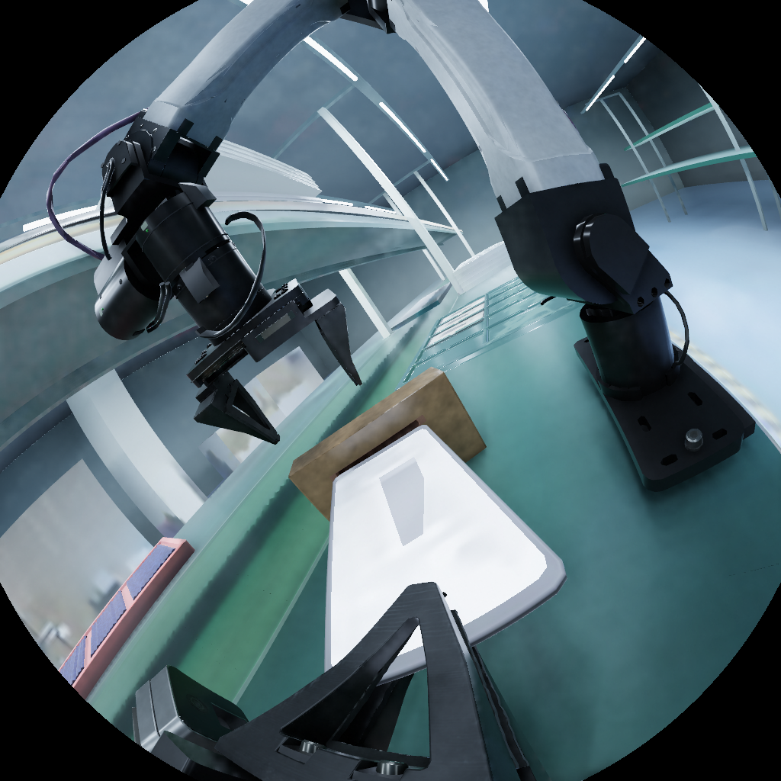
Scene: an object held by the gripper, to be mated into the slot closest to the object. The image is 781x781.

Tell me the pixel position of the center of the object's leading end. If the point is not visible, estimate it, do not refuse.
[379, 453]

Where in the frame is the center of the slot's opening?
[377, 450]

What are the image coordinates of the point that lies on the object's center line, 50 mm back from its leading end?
[388, 481]

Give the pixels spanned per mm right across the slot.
1.1

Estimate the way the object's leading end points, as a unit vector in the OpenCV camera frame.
[-0.14, -0.15, 0.98]

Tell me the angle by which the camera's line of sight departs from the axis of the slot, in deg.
24 degrees

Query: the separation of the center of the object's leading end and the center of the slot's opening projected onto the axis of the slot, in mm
26.8 mm

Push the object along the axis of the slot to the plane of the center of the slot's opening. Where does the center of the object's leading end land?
[375, 441]

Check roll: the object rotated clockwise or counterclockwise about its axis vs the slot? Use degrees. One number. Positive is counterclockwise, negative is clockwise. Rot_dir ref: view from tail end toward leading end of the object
-2

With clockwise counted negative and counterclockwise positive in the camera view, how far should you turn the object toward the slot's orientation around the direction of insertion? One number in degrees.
+2°

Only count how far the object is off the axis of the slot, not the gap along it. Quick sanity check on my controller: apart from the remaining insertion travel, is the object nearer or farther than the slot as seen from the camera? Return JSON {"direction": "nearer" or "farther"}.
{"direction": "nearer"}

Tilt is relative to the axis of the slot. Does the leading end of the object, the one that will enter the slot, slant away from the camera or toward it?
away

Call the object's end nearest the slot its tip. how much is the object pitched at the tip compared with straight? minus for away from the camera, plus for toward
-3°
